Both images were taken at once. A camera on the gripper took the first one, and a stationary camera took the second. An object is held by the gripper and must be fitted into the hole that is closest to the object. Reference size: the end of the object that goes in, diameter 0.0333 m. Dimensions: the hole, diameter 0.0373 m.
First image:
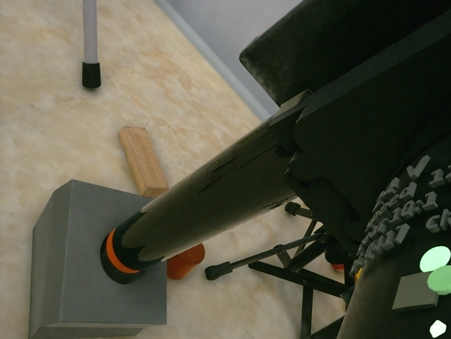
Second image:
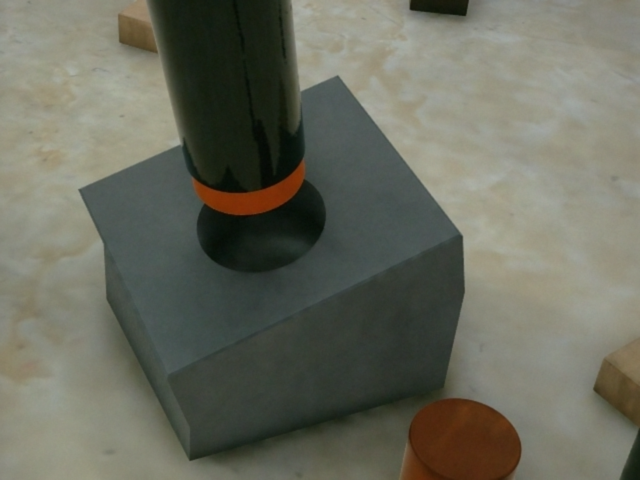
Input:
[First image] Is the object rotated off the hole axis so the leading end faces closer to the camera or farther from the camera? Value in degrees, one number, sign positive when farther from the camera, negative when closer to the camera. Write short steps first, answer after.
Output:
Leading end at (128, 249)
50 mm back along its center line: (172, 223)
If it were straight, that would be at (176, 231)
The difference has a component of 0.8 px closer to the camera
At about 1.35 px/mm, that's 0.8 / 1.35 = 0.6 mm
Its back end leans asin(0.6 / 50) = 1° that way, so its leading end points farther from the camera
=> +1

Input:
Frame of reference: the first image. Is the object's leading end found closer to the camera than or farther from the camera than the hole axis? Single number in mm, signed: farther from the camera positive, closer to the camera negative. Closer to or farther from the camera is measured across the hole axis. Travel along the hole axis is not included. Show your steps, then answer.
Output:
The first image: leading end at (128, 249), hole at (125, 255)
The second image: leading end at (249, 177), hole at (260, 219)
Let g be the gap along the axis, d the offset away from the first image's camera, and s the offset downward in the first image
s ≈ -3.4 mm
In the first image it looks 2.9 mm out along the axis: 0.56 g + 0.83 d + 0.01 s = 2.9
In the second image it looks 12.2 mm out along the axis: 0.65 g - 0.61 d - 0.45 s = 12.2
Solving: g = 12.1 mm, d = -4.6 mm
=> -4.6

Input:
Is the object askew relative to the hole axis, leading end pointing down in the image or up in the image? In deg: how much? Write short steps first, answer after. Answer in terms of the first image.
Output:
Leading end at (128, 249)
50 mm back along its center line: (172, 223)
If it were straight, that would be at (176, 231)
The difference has a component of 9.0 px up in the image
At about 1.76 px/mm, that's 9.0 / 1.76 = 5.1 mm
Its back end leans asin(5.1 / 50) = 6° that way, so its leading end points down in the image
=> down, 6 degrees
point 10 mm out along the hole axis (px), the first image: (133, 252)
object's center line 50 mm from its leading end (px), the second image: (224, 28)
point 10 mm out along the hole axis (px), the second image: (254, 196)
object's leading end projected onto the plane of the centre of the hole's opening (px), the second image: (257, 204)
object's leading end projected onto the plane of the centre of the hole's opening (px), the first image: (117, 253)
